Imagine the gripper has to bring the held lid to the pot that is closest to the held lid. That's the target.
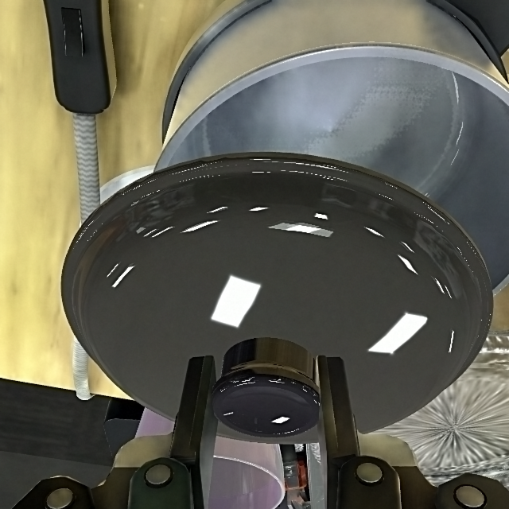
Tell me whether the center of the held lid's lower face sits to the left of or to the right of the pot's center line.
Left
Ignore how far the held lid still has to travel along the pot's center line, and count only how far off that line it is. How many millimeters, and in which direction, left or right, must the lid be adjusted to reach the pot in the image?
24.0 mm, right
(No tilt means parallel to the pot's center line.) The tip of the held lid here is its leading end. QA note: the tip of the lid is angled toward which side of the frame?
Right
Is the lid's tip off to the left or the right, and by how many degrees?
The right, 4°
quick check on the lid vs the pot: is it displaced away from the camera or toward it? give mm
away from the camera, 7.3 mm
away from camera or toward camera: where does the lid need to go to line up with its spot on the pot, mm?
toward camera, 7.3 mm
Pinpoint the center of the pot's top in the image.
[345, 235]
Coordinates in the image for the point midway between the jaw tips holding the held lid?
[267, 384]
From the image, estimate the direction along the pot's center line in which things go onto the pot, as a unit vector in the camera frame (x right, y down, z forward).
[0.01, -0.70, 0.71]
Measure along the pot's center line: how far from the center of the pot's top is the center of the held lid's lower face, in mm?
27.6 mm
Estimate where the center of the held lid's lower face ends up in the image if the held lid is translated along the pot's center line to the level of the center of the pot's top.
[271, 257]
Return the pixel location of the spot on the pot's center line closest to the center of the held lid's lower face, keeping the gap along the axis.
[355, 302]
